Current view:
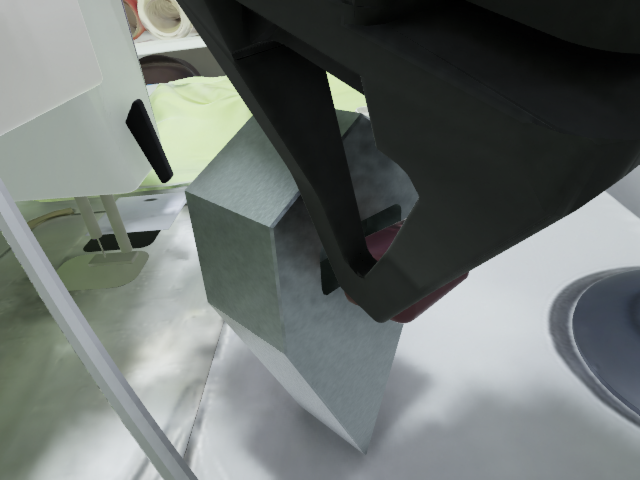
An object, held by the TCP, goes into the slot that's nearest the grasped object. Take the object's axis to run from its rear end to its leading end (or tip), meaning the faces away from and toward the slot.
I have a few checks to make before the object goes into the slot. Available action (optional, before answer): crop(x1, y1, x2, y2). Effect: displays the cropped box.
crop(270, 110, 470, 310)
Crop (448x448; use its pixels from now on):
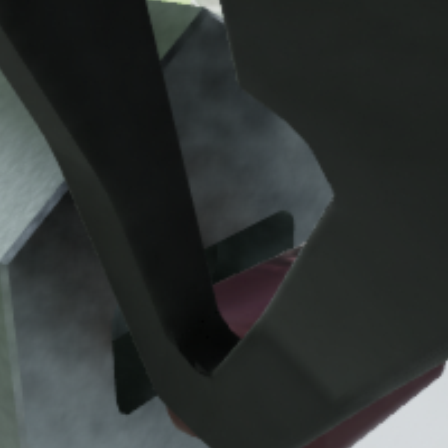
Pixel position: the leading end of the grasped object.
(241, 322)
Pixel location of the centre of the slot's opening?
(211, 303)
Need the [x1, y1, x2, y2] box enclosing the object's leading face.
[143, 228, 323, 427]
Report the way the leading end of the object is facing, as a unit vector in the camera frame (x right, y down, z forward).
[-0.68, -0.15, 0.72]
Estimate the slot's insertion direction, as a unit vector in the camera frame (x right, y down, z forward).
[-0.72, -0.30, 0.63]
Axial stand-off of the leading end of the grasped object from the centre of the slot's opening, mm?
3.8 mm
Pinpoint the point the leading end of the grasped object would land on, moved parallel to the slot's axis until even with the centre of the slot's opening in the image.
(217, 312)
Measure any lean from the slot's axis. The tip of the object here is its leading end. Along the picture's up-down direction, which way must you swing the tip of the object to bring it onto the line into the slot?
Upward
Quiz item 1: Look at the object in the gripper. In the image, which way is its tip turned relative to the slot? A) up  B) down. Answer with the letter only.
B
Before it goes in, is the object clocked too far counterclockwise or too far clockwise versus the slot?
clockwise
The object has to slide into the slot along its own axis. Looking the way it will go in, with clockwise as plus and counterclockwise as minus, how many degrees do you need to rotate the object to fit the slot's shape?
-2.4°
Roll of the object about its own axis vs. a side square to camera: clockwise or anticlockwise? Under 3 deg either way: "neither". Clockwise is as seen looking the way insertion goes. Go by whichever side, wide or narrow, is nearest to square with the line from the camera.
Anticlockwise
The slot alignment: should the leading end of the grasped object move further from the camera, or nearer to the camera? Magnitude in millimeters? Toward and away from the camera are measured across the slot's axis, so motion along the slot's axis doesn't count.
2.1 mm nearer
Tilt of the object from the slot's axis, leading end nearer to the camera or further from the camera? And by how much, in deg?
7.3 deg further
